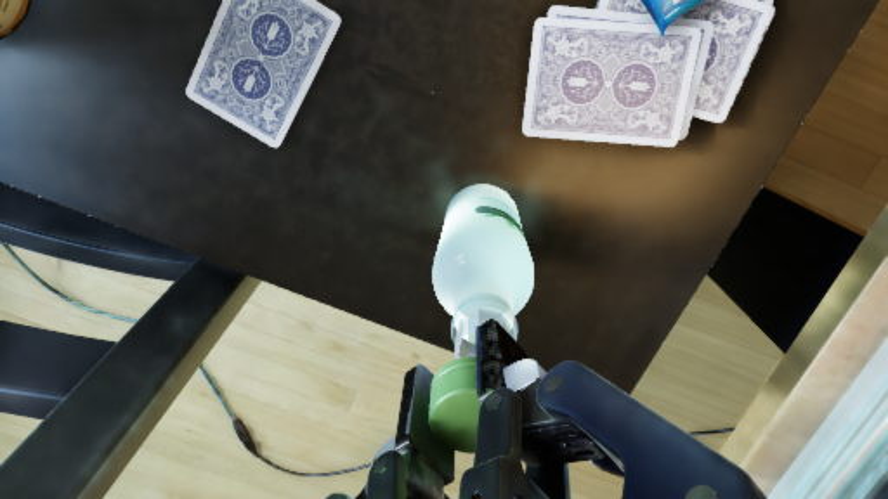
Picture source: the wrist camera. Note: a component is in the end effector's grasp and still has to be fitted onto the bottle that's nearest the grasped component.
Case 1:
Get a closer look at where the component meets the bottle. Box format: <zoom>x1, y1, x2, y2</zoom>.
<zoom>410, 250, 590, 430</zoom>
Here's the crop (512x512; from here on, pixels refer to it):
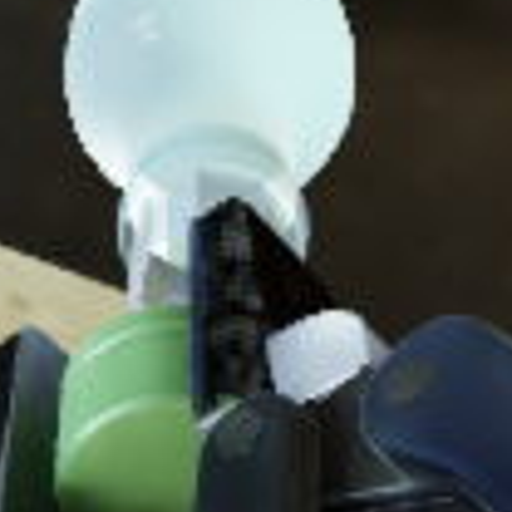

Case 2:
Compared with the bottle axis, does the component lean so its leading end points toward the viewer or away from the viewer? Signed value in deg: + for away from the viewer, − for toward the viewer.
-6

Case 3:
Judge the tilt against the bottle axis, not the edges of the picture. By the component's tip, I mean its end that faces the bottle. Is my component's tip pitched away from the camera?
No.

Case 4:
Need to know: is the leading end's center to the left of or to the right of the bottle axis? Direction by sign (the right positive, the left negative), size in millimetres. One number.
-4.5

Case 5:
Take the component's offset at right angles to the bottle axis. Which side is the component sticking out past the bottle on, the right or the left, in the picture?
left

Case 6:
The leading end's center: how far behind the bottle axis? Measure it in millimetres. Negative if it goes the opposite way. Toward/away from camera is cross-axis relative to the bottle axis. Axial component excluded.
+5.3

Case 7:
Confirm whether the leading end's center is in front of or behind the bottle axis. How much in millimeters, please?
Behind, 5.3 mm

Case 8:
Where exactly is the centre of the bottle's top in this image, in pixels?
[214, 289]

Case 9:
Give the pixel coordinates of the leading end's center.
[177, 396]

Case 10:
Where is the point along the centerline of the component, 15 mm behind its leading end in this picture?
[177, 488]

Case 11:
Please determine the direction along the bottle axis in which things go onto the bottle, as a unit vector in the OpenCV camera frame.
[0.06, -0.35, 0.93]

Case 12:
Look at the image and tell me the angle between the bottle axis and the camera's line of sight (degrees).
31°

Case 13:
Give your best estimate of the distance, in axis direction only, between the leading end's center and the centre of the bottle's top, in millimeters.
15.7 mm

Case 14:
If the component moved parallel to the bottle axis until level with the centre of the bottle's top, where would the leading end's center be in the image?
[178, 324]
